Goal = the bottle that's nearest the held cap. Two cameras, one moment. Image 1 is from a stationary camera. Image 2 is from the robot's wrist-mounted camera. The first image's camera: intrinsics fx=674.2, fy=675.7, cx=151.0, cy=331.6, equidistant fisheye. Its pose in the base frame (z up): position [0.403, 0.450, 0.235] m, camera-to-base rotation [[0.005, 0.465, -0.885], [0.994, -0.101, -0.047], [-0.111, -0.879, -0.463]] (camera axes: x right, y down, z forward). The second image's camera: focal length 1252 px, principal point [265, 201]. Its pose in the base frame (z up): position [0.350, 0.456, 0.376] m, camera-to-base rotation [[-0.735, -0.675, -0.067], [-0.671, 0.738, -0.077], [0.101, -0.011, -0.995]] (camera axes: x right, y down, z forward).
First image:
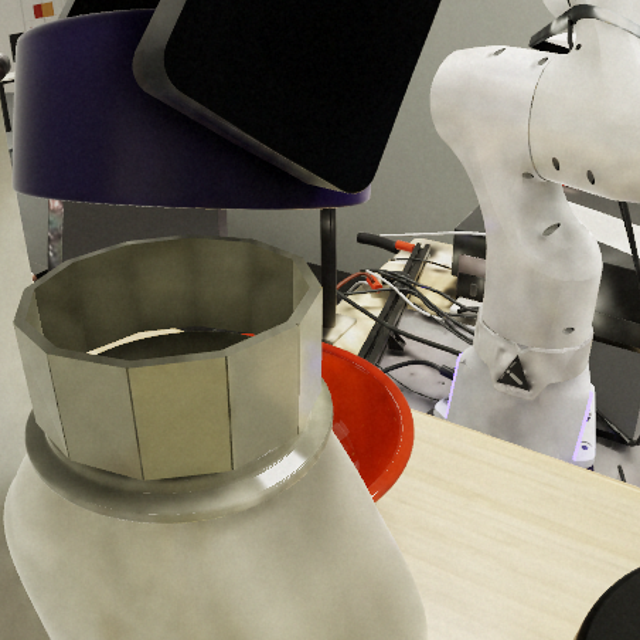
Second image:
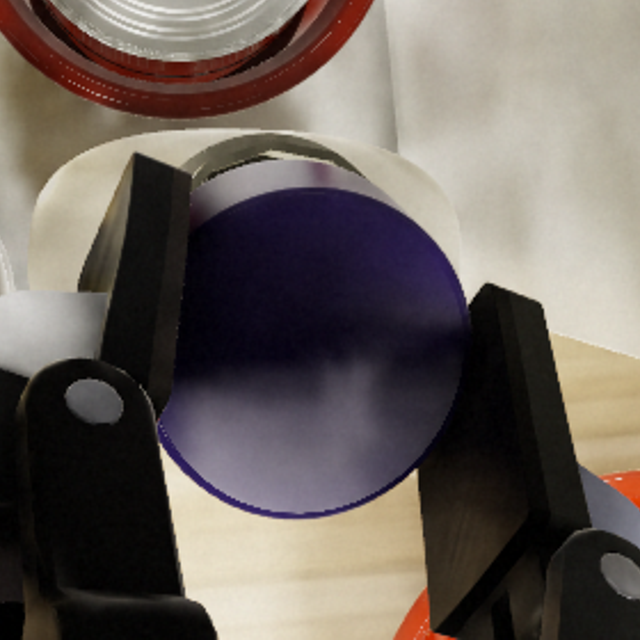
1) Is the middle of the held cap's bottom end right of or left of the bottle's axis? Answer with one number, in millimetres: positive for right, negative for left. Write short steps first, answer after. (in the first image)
Leading end at [194, 189], bottle at [165, 287]
Gap along the axis ≈ 10.6 mm
Pushed straight on, it lands at [201, 273]
Its miss has a component of 37.2 px right
Scale that way ≈ 8.35 px/mm
Offset = 37.2 / 8.35 = 4.5 mm
Answer: 4.5
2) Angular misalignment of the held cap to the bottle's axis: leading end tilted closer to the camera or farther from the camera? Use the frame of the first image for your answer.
Closer
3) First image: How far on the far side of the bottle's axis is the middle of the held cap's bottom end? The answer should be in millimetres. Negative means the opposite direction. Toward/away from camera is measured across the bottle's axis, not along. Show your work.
Leading end at [194, 189], bottle at [165, 287]
Gap along the axis ≈ 10.6 mm
Pushed straight on, it lands at [201, 273]
Its miss has a component of 10.1 px farther from the camera
Scale that way ≈ 3.34 px/mm
Offset = 10.1 / 3.34 = 3.0 mm
Answer: 3.0
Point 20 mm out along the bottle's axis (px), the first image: [146, 118]
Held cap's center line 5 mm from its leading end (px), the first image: [194, 146]
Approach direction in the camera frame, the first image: [0.11, 0.88, 0.46]
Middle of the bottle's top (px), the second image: [281, 271]
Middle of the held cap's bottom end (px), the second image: [283, 316]
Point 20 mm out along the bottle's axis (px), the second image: [299, 279]
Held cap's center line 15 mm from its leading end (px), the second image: [305, 352]
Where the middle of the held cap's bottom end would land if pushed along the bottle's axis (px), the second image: [275, 310]
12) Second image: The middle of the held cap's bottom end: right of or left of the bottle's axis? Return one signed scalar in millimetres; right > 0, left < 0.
-0.8
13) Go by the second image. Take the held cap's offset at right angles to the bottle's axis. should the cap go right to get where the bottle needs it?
yes
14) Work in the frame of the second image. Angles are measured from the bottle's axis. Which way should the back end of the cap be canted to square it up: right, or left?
It should be canted left.
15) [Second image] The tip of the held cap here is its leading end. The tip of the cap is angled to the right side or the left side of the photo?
It is angled to the left side.
